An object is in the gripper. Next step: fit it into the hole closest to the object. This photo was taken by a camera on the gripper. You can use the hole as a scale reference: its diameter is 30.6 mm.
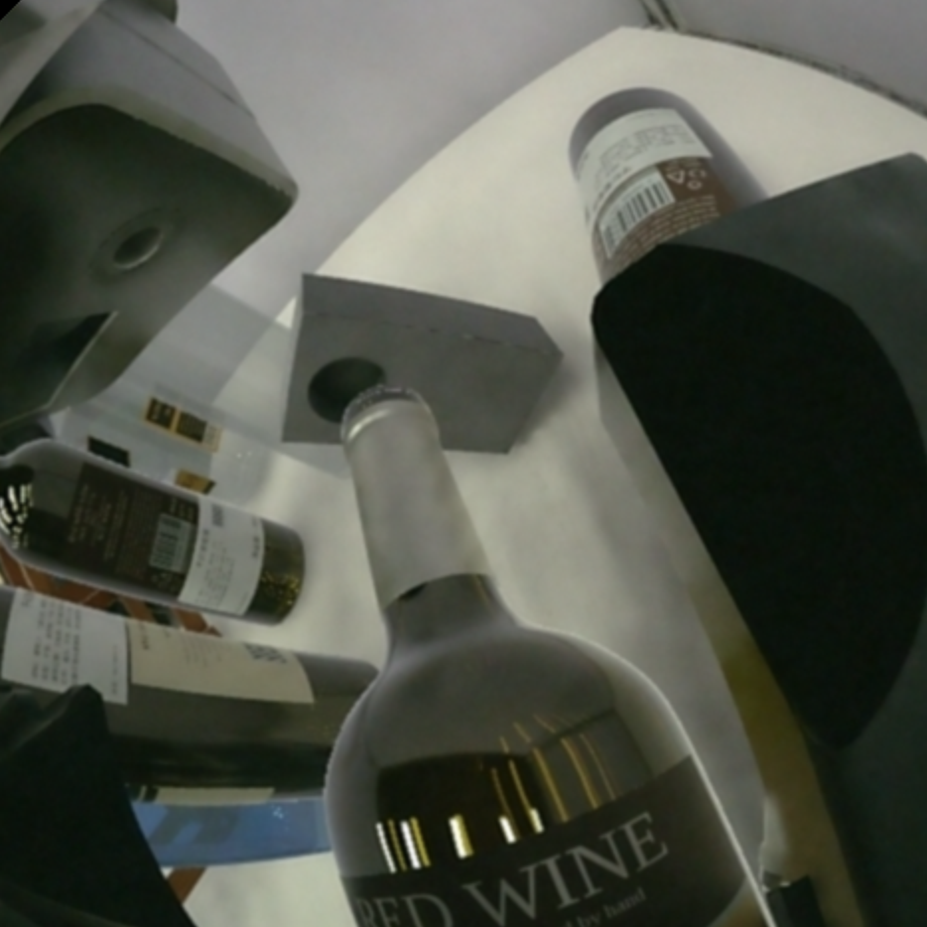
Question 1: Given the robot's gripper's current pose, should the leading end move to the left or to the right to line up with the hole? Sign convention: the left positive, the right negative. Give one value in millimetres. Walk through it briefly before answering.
Leading end at [384, 416], hole at [348, 392]
Gap along the axis ≈ 25.3 mm
Pushed straight in, it lands at [373, 371]
Its miss has a component of 28.1 px to the right
Scale that way ≈ 2.75 px/mm
Offset = 28.1 / 2.75 = 10.2 mm
Final answer: 10.2
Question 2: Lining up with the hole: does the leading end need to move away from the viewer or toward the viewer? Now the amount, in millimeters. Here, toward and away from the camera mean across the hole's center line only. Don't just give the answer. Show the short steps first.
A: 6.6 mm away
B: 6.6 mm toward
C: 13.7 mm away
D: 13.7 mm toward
Leading end at [384, 416], hole at [348, 392]
Gap along the axis ≈ 25.3 mm
Pushed straight in, it lands at [373, 371]
Its miss has a component of 14.5 px toward the viewer
Scale that way ≈ 2.19 px/mm
Offset = 14.5 / 2.19 = 6.6 mm
Final answer: A
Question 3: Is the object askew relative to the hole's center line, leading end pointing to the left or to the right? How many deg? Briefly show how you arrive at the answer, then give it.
Leading end at [384, 416]
50 mm back along its center line: [421, 545]
If it were straight, that would be at [419, 544]
The difference has a component of 2.8 px to the right
At about 3.91 px/mm, that's 2.8 / 3.91 = 0.7 mm
Its tail end leans asin(0.7 / 50) = 1° that way, so its leading end points to the left
Final answer: 1 degree left
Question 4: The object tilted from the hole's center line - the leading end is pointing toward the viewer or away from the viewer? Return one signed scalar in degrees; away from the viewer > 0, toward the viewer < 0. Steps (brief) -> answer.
If it were straight, the object would be seen about 42° from end-on
It's seen about 42° from end-on
Its tail end leans 42 - 42 = 0°
Final answer: 0
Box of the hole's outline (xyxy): [307, 357, 389, 423]
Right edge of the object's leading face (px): [425, 407]
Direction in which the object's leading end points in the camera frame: [-0.34, -0.76, 0.55]
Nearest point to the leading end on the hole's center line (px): [356, 438]
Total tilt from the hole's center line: 1 degree
